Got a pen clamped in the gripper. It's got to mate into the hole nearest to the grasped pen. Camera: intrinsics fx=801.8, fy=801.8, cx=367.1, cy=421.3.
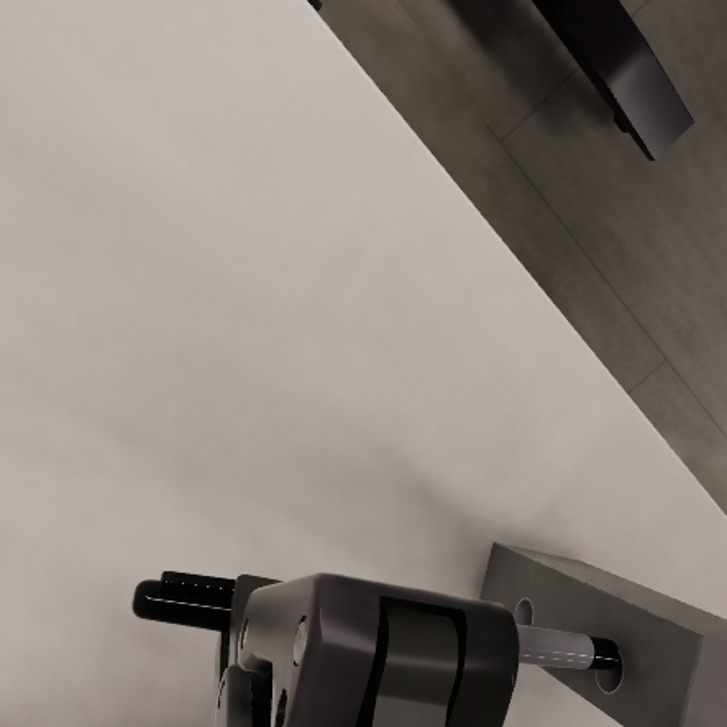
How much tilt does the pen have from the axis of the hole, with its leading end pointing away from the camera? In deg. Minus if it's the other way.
3
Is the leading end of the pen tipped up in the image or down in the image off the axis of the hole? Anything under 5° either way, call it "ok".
ok
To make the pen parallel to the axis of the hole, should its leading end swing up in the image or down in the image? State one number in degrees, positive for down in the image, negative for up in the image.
3
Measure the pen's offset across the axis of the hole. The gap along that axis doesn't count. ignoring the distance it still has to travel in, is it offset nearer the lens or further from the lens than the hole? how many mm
nearer the lens, 2 mm
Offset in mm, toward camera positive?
2 mm
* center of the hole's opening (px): [609, 669]
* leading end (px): [610, 655]
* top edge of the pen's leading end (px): [611, 639]
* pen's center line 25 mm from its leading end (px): [538, 646]
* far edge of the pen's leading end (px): [600, 653]
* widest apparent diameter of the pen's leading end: 31 px
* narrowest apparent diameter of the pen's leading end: 20 px
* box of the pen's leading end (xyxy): [600, 639, 620, 670]
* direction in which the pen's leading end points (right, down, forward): [0.92, 0.20, 0.34]
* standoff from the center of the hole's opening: 1 mm
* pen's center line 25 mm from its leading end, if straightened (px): [536, 641]
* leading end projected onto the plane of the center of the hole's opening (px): [614, 655]
